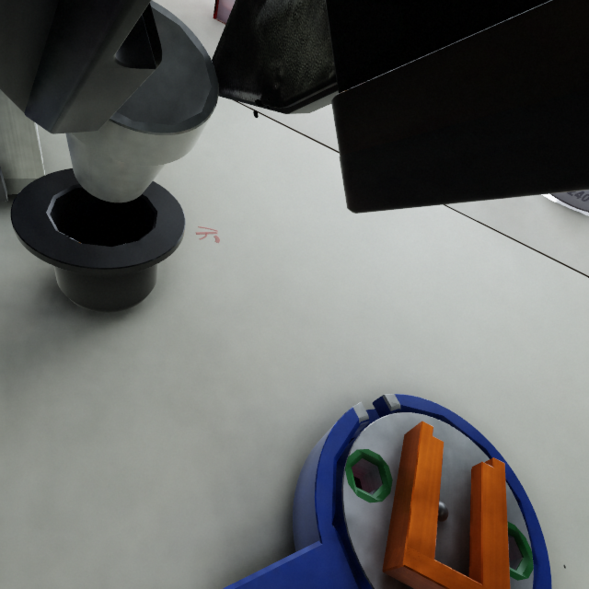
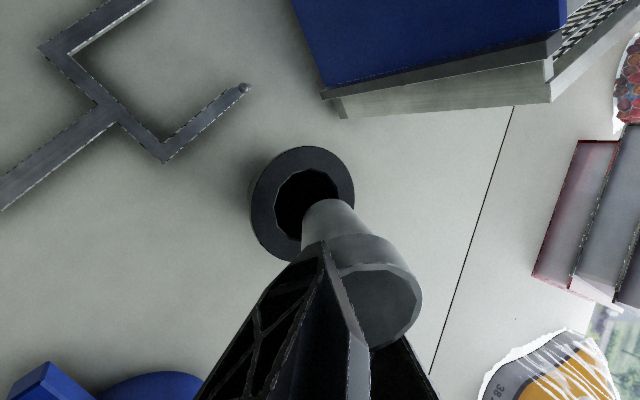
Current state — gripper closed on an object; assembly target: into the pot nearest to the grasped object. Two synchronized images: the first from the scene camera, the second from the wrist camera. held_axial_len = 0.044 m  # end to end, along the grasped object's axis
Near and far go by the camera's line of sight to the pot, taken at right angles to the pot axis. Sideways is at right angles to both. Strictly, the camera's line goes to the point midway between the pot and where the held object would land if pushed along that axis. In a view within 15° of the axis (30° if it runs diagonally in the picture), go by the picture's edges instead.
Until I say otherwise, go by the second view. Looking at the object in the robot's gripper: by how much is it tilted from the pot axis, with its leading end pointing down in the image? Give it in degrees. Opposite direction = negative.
-24

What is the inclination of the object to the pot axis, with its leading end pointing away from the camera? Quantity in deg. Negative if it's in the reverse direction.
13

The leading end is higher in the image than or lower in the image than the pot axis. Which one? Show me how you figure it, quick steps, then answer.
Leading end at [328, 221], pot at [308, 205]
Gap along the axis ≈ 16.3 mm
Pushed straight in, it lands at [307, 212]
Its miss has a component of 6.5 px down in the image
Scale that way ≈ 2.37 px/mm
Offset = 6.5 / 2.37 = 2.7 mm
Final answer: lower

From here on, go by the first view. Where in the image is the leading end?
[112, 171]

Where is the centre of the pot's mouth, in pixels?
[105, 212]

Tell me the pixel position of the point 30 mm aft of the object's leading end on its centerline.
[128, 104]

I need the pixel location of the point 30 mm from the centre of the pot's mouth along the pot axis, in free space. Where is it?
[99, 122]

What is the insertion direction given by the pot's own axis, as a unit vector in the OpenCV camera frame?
[-0.30, 0.64, 0.71]

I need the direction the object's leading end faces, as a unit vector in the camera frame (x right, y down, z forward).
[-0.51, 0.25, 0.82]

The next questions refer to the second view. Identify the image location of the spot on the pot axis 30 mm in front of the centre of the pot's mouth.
[352, 223]

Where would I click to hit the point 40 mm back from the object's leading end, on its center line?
[356, 302]

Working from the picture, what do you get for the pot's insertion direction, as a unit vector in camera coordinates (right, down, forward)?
[-0.52, -0.18, 0.83]

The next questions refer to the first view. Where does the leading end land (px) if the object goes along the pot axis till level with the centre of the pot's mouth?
[114, 215]

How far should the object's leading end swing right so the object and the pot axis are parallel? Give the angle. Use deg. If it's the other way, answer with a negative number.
7

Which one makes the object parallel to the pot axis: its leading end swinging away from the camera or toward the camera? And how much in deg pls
toward, 26°

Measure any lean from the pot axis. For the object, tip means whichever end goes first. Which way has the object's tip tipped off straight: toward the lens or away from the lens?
Away from the lens, by 26°.
